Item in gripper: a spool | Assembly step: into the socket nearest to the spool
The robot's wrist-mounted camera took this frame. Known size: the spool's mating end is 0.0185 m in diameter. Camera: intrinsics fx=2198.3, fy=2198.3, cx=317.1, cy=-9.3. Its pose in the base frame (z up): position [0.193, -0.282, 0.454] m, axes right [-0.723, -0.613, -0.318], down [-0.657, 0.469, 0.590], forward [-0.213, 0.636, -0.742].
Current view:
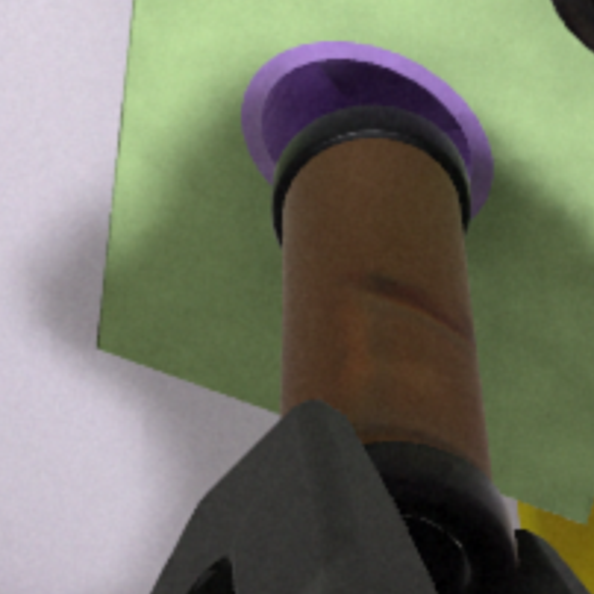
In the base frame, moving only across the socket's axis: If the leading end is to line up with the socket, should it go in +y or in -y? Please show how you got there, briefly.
Move right ≈ -2.1 mm, along [-0.92, -0.39, 0.00]
Move away from the camera ≈ 0.4 mm, along [-0.39, 0.92, 0.00]
y: -2.1 × -0.39 + 0.4 × 0.92 = 1.2 mm
Answer: +y

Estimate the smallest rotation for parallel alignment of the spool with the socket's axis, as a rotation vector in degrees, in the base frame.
[-23, 6, 0]

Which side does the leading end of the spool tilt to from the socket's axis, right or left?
left

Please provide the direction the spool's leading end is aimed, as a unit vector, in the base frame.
[0.09, 0.39, -0.92]

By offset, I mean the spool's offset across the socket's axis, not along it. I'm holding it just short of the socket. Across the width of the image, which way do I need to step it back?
To the left.

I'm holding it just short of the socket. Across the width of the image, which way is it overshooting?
To the right.

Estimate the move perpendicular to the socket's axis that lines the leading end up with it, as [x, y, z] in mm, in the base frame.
[1.8, 1.2, 0.0]

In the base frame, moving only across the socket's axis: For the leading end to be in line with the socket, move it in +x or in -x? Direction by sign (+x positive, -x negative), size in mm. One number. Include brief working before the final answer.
Move right ≈ -2.1 mm, along [-0.92, -0.39, 0.00]
Move away from the camera ≈ 0.4 mm, along [-0.39, 0.92, 0.00]
x: -2.1 × -0.92 + 0.4 × -0.39 = 1.8 mm
Answer: 1.8

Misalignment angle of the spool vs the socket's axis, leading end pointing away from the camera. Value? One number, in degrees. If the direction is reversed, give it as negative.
19

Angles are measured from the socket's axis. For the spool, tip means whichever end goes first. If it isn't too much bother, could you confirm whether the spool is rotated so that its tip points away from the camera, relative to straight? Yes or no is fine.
Yes

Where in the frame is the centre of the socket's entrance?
(365, 145)

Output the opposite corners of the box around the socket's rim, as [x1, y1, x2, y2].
[261, 58, 471, 228]

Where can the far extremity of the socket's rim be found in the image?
(333, 214)

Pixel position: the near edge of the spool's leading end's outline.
(400, 104)

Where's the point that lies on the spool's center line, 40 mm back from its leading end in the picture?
(387, 446)

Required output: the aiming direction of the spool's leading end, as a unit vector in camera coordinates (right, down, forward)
[-0.01, -0.42, 0.91]

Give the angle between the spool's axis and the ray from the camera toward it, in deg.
30°

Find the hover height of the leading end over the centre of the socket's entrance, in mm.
5.3 mm

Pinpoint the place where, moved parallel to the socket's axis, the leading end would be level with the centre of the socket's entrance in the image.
(386, 152)
